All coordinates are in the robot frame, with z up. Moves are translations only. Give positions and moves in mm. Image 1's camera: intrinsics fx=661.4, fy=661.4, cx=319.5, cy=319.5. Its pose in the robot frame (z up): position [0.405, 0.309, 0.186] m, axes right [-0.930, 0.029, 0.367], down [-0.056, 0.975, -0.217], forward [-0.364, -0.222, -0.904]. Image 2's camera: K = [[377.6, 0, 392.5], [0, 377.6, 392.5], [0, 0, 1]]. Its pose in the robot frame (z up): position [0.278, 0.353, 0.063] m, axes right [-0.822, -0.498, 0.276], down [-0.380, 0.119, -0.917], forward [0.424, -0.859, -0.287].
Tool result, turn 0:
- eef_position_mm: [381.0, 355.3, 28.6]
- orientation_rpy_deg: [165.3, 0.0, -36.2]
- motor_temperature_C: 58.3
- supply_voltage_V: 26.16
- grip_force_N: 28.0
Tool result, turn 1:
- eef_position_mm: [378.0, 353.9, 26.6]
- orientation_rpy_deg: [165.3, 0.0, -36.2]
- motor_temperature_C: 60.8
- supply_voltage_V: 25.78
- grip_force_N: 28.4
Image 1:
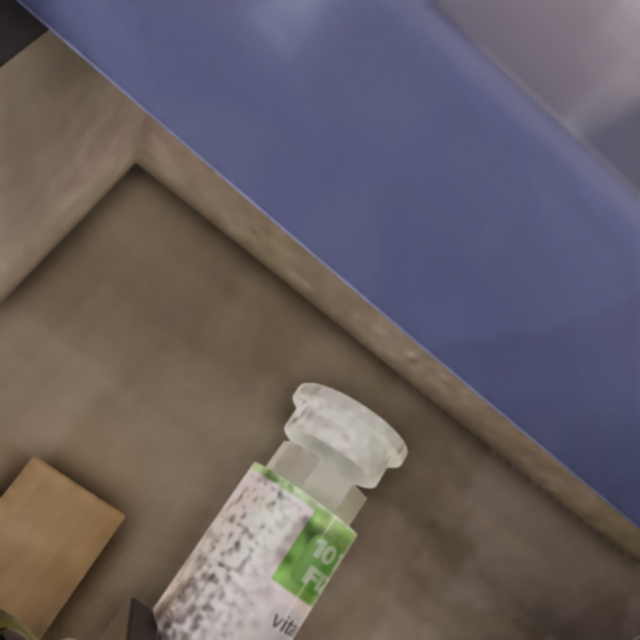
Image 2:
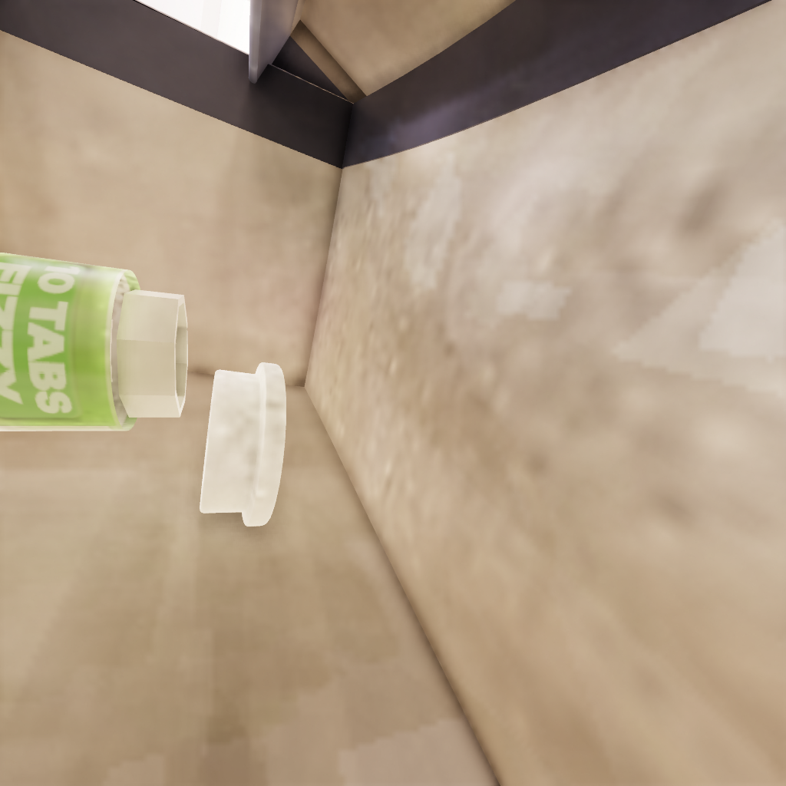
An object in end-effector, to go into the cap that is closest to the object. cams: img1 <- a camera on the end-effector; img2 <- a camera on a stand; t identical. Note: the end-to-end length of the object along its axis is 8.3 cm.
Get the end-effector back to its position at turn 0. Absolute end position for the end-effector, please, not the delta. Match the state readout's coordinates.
[381.0, 355.3, 28.6]
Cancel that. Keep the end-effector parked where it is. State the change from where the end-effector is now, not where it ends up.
[0.0, 0.0, 0.0]
